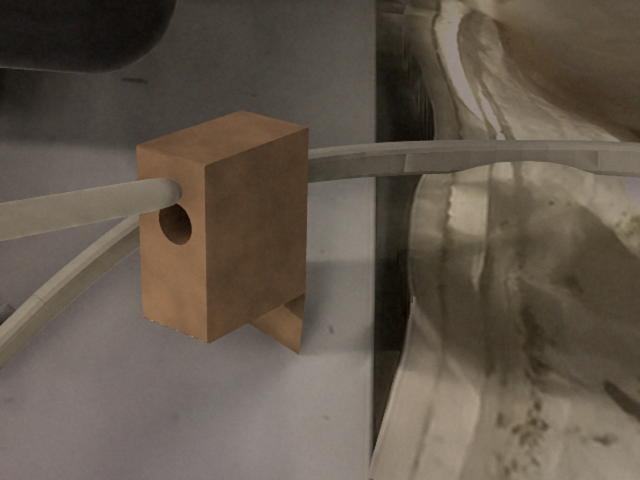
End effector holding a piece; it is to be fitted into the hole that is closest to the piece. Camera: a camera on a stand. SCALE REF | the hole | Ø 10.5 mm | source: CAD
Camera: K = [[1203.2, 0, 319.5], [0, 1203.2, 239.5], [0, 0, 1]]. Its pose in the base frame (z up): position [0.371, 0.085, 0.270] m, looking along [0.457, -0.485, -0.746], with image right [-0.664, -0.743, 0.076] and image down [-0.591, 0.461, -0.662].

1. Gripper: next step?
Tilt the piece's rear end 6.9° down in the image and 7.5° away from the camera, pivoting on its leading end. Shift the piece 0.69 cm down in the image and 0.55 cm away from the camera. Then guide it straight in.
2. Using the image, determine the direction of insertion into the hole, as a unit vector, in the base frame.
[0.11, -0.94, -0.31]
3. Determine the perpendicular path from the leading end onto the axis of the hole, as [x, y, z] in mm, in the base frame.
[-1.7, 2.5, -8.3]
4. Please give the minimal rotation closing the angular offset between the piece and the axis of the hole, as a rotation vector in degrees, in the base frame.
[-10, -1, 0]
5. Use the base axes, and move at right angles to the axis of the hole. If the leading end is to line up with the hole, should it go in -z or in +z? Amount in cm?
-z, 0.83 cm
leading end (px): [176, 190]
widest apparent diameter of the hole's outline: 45 px
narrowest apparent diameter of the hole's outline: 30 px
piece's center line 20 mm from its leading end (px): [116, 201]
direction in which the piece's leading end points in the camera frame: [0.55, -0.15, 0.82]
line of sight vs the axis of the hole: 48.3°
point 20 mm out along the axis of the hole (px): [111, 249]
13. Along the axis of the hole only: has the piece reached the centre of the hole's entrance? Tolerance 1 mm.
yes
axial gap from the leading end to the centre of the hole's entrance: 0.07 cm
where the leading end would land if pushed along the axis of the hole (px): [178, 189]
